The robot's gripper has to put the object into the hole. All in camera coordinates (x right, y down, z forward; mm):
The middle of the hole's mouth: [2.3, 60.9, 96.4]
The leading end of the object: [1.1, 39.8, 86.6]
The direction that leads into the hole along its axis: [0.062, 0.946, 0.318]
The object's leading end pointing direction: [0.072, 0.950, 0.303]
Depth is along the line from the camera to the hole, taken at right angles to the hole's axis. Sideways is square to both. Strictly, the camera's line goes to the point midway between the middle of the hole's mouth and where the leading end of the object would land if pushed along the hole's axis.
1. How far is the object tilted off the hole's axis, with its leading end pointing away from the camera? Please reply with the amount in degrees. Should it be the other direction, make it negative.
-1
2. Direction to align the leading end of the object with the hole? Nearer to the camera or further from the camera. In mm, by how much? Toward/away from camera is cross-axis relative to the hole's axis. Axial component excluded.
Further, 2.6 mm
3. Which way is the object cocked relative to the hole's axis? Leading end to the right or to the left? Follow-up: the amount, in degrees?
Right, 1 degree
